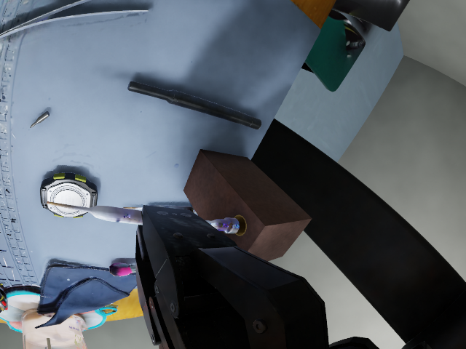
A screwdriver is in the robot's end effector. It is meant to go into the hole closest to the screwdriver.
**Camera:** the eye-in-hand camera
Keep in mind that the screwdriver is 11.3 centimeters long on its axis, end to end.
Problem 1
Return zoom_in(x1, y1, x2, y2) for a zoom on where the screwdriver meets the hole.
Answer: zoom_in(190, 180, 290, 280)
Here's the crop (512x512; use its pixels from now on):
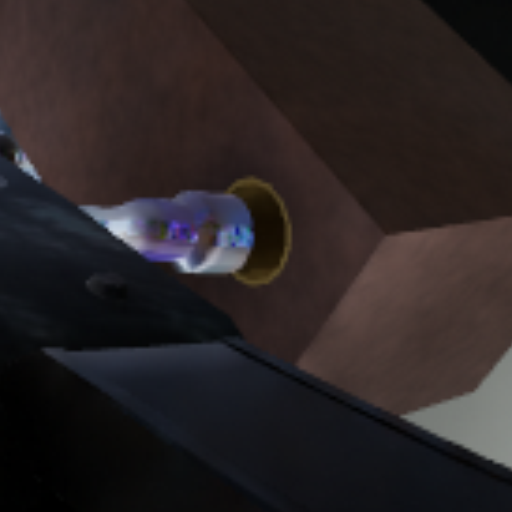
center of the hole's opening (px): (251, 231)
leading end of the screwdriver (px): (226, 234)
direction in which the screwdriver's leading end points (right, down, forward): [0.77, 0.18, 0.61]
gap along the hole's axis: 2.5 mm
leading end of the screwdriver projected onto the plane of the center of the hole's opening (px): (241, 232)

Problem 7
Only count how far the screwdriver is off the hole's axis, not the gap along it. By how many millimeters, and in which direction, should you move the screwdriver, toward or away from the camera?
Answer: 2.0 mm toward the camera

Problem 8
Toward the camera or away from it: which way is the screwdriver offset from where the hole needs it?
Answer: Away

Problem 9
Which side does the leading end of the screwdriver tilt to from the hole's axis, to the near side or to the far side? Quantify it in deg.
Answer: near side, 1°

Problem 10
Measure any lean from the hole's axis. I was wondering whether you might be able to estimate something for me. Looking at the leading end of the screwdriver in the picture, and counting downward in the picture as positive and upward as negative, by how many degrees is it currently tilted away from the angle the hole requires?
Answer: +7°
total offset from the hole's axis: 2.0 mm
